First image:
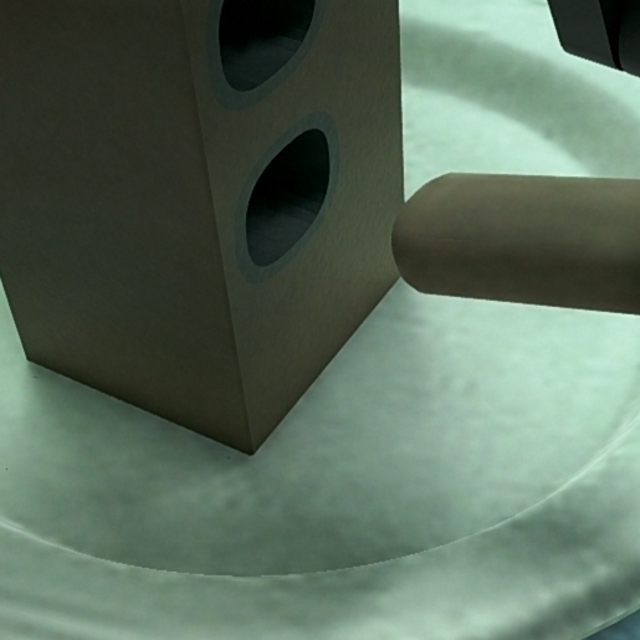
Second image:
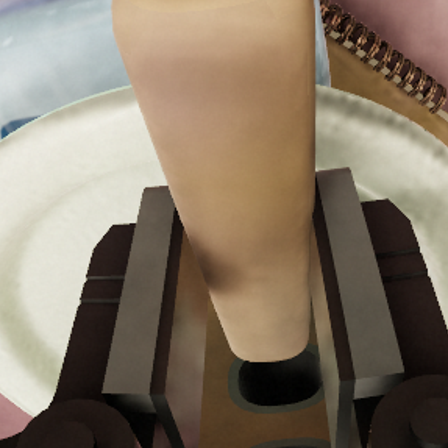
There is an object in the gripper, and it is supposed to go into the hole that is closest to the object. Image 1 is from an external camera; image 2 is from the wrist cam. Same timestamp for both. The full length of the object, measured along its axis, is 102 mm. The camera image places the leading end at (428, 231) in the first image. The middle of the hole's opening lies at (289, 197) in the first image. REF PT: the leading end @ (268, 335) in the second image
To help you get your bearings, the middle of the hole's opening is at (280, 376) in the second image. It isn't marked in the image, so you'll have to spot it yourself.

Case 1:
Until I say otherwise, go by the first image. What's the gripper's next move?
Tilt the object's back end 12 degrees down in the image and 16 degrees farther from the camera, pivoting on its leading end. Shift the object 1.9 mm down in the image and 1.3 mm farther from the camera. Then guide it straight in.
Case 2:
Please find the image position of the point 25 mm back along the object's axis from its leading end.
(590, 242)
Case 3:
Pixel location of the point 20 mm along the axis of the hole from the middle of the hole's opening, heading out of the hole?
(414, 241)
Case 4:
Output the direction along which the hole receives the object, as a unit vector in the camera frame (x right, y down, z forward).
[-0.89, -0.35, 0.31]
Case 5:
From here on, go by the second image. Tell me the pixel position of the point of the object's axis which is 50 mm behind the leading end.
(253, 242)
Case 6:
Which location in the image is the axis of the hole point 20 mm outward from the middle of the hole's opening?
(270, 332)
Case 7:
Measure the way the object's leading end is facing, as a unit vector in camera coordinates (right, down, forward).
[0.15, 0.65, 0.74]
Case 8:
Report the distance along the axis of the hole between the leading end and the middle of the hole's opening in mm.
22.1 mm
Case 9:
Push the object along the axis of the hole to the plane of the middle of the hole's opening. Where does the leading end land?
(279, 384)
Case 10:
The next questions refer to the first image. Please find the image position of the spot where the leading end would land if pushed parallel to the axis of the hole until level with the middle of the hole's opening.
(289, 183)
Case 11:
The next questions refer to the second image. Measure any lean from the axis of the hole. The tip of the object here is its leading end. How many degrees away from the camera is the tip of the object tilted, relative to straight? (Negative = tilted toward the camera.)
20°
